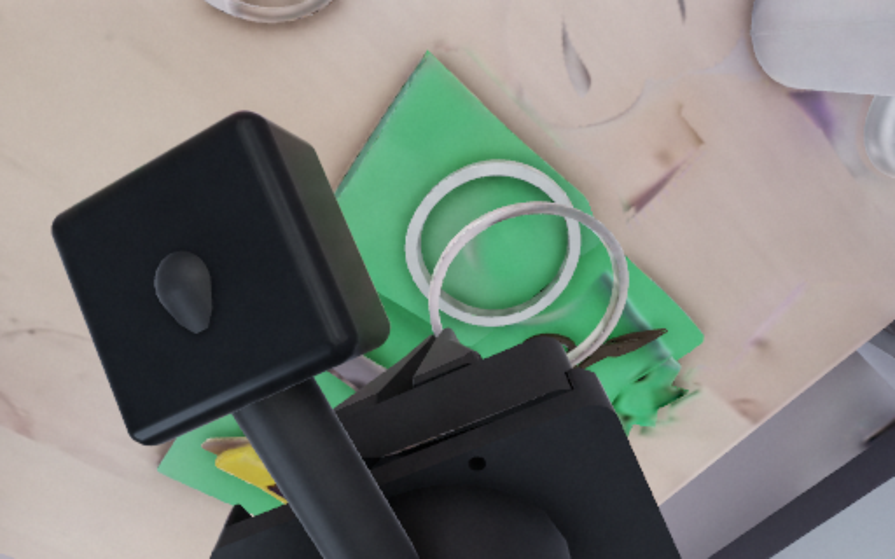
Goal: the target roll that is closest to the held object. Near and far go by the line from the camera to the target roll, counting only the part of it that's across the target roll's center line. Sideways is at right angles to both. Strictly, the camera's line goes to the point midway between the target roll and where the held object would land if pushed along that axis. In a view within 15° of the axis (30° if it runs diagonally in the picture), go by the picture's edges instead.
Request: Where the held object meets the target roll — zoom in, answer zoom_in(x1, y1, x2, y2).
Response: zoom_in(270, 60, 600, 390)
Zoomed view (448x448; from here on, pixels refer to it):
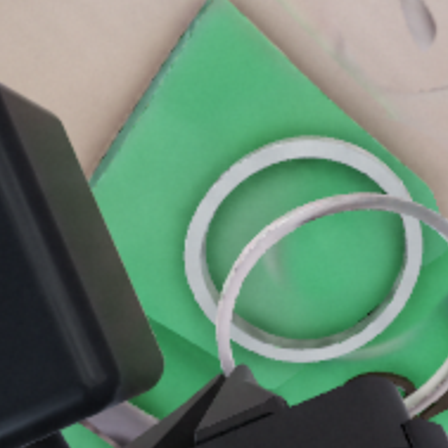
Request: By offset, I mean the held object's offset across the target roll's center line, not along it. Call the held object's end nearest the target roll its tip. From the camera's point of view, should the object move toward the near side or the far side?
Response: Toward the near side.
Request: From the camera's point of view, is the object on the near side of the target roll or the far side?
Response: The far side.
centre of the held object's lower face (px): [347, 324]
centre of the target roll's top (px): [304, 260]
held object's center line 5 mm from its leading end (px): [350, 331]
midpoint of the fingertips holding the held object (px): [240, 384]
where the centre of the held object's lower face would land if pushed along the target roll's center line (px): [326, 277]
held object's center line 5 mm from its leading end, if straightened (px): [351, 331]
